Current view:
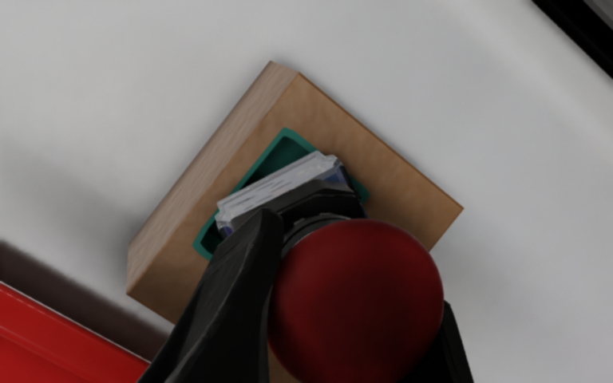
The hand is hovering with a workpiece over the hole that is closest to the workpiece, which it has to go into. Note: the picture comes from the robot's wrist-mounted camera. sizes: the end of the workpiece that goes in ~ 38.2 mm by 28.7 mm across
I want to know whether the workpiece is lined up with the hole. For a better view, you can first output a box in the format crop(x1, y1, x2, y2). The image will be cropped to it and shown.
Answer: crop(110, 83, 410, 383)
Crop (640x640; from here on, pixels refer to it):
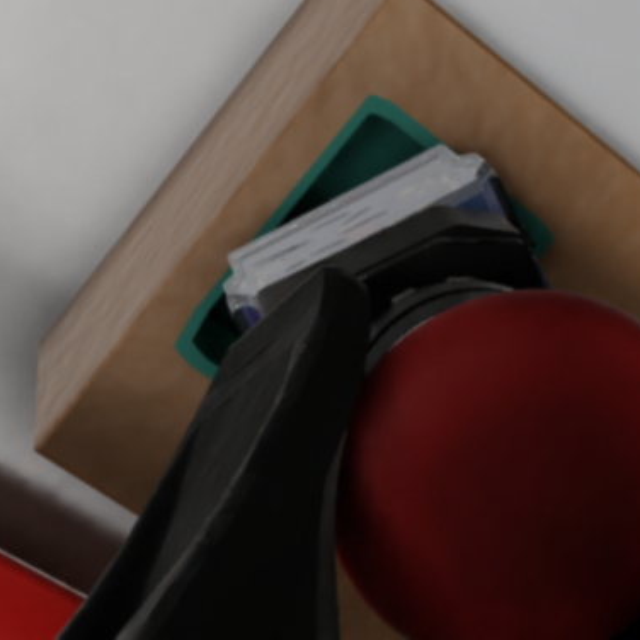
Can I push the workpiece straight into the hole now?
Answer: Not yet. Turn the workpiece 25° anticlockwise, as seen from its tail end. Shift the workpiece 1.2 mm to the left and 1.4 mm toward the bottom of the picture. Then slide it straight in.
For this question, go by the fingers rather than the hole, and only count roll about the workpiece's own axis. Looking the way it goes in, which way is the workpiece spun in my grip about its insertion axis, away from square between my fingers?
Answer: Clockwise
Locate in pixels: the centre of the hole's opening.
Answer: [366, 290]
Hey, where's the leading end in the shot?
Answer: [378, 285]
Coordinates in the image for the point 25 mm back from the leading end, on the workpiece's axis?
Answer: [417, 340]
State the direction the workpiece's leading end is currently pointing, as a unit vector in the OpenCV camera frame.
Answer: [-0.22, -0.24, 0.95]
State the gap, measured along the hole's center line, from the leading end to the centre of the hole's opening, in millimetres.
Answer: 2.5
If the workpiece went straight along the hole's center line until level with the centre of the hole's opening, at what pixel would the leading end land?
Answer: [375, 280]
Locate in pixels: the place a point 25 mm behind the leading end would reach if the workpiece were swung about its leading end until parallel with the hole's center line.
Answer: [418, 341]
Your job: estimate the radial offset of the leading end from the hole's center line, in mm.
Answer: 1.9
